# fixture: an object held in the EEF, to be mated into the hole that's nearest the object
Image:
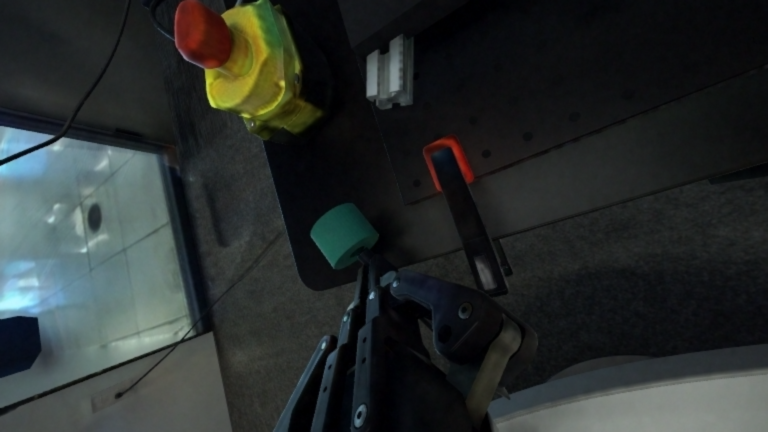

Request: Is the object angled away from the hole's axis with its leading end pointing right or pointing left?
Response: Left
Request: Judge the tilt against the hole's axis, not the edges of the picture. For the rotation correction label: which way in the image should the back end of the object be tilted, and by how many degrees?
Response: Left, 8°
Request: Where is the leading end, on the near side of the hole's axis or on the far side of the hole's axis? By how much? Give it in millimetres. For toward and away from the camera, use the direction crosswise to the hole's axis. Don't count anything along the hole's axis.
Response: Hard to tell from this view: somewhere between 3 mm to the near side and 9 mm to the far side. I'd look again from closer, or from another side.
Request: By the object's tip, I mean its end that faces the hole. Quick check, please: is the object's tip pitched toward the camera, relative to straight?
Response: Yes
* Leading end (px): (361, 251)
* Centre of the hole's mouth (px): (357, 251)
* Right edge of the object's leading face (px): (366, 246)
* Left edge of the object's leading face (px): (356, 257)
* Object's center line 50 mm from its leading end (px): (413, 303)
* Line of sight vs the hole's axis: 75°
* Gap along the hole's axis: 2 mm
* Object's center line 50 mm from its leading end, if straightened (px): (408, 312)
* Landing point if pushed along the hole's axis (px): (360, 249)
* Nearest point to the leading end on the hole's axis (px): (358, 253)
